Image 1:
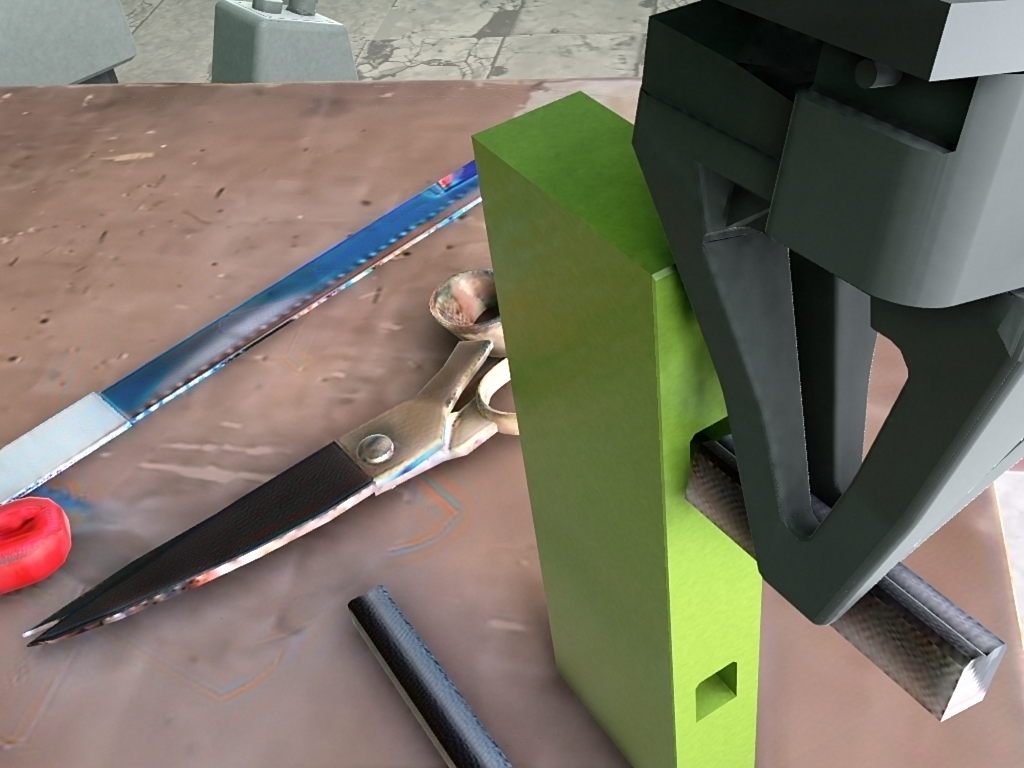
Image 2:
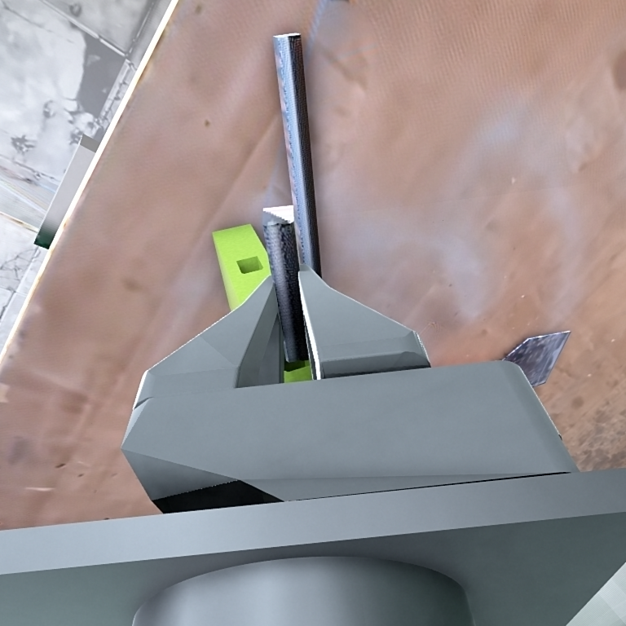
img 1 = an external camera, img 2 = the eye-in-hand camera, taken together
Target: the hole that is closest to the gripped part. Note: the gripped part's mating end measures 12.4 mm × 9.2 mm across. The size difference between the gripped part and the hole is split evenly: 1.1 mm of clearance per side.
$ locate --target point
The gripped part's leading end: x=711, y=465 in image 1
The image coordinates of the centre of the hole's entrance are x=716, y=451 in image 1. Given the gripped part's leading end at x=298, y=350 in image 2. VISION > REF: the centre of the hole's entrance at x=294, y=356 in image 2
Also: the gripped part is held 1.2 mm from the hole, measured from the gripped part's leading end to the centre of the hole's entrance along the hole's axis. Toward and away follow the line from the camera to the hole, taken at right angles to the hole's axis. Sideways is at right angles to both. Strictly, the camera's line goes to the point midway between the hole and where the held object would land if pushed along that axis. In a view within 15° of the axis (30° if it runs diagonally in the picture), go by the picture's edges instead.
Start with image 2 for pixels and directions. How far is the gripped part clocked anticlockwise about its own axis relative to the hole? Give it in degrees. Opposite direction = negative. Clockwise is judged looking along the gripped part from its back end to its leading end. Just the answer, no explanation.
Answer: -16
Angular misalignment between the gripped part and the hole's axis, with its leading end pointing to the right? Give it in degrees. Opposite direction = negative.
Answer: +1
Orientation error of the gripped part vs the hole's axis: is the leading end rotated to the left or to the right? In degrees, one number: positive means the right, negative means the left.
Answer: +1
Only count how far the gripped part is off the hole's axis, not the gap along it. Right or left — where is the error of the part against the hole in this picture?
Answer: Right
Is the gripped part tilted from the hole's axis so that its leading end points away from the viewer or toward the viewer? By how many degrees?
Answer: away, 1°
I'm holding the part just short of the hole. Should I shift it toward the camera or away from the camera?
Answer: I should shift it toward the camera.
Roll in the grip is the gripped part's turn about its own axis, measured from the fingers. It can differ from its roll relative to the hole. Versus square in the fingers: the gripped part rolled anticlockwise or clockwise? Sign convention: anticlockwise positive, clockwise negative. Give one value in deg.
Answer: 0
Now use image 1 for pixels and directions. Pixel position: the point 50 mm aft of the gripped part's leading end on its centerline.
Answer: x=933, y=655
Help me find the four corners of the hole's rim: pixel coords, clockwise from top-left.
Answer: x=689, y=436, x=742, y=407, x=741, y=466, x=690, y=494
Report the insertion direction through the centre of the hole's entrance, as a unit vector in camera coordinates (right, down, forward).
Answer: [-0.52, -0.53, 0.68]
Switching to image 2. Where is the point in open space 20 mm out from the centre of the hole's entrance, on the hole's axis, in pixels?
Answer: x=288, y=314
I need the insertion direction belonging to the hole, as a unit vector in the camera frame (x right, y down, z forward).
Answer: [0.08, 0.79, 0.60]
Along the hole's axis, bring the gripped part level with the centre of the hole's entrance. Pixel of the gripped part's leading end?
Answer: x=298, y=352
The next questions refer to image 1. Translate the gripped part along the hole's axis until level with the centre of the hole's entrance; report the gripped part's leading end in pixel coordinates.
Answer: x=706, y=461
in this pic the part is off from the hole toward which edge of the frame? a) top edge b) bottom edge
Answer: b
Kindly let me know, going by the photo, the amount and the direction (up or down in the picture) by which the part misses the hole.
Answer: Down, 2 mm
